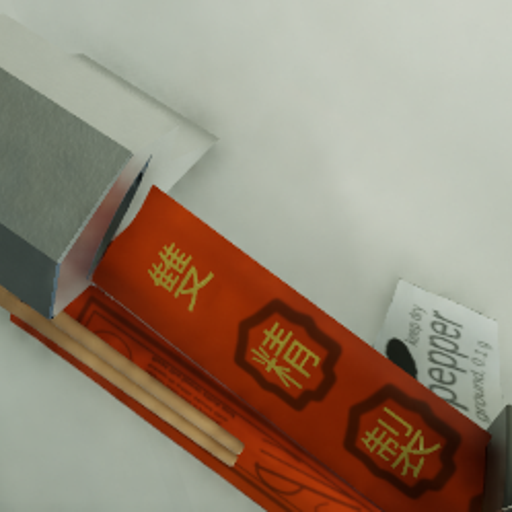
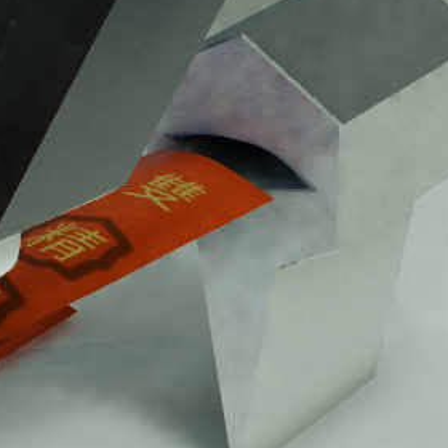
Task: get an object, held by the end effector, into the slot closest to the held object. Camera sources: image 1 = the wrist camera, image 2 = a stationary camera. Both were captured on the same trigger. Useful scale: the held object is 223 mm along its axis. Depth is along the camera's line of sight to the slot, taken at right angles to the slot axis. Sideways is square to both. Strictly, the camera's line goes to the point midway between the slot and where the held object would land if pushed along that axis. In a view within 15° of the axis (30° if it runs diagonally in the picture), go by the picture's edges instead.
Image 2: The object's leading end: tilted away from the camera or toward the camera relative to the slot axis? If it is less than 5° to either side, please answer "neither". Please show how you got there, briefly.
If it were straight, the object would be seen about 42° from end-on
It's seen about 44° from end-on
Its back end leans 44 - 42 = 2° away from the camera, so its leading end points toward the camera
Answer: neither
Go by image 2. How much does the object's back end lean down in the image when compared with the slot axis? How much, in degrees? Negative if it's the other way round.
-3
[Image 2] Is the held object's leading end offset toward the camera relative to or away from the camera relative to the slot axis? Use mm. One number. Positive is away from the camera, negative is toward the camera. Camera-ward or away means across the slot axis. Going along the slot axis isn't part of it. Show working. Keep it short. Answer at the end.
Image 2: leading end at [216, 172], slot at [239, 160]
Image 1: leading end at [119, 231], slot at [117, 218]
Let g be the gap along the axis, d the offset away from image 2's camera, and s the offset downward in image 2
s ≈ -0.3 mm
In image 2 it looks 4.6 mm out along the axis: 0.66 g + 0.75 d = 4.6
In image 1 it looks 1.7 mm out along the axis: 0.98 g + 0.2 d + 0.07 s = 1.7
Solving: g = 0.6 mm, d = 5.6 mm
Answer: 5.6
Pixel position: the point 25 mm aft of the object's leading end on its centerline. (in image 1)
[213, 304]
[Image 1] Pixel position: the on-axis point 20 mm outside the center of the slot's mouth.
[197, 272]
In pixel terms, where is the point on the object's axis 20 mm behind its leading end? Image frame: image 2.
[142, 208]
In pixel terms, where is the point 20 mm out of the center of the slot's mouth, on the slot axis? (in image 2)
[171, 200]
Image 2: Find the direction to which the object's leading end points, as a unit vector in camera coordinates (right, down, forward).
[0.66, -0.30, 0.69]
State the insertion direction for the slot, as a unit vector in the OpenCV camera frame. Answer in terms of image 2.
[0.62, -0.34, 0.71]
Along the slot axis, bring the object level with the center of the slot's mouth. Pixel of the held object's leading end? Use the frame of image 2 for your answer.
[218, 171]
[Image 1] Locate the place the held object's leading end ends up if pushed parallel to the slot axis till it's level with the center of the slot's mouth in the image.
[116, 230]
